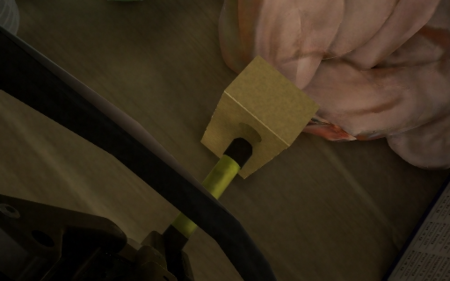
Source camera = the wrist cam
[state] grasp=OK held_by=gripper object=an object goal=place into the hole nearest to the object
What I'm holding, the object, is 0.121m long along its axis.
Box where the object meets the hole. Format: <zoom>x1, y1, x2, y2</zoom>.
<zoom>180, 110, 280, 210</zoom>
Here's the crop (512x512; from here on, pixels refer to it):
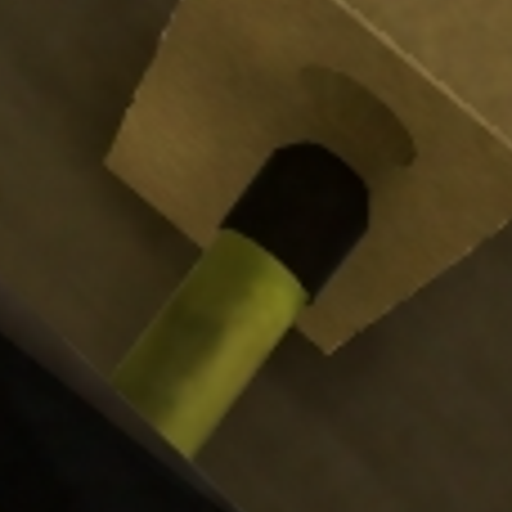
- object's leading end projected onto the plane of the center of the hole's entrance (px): (355, 147)
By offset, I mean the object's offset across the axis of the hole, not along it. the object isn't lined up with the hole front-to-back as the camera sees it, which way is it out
back, away from the camera
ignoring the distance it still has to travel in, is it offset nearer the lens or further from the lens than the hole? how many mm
further from the lens, 7 mm
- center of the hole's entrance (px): (358, 114)
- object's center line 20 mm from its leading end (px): (222, 306)
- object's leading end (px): (338, 168)
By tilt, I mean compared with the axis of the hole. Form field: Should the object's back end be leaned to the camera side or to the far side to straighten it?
The back end should be leaned 5° to the camera side.
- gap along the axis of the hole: 3 mm
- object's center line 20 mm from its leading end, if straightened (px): (225, 303)
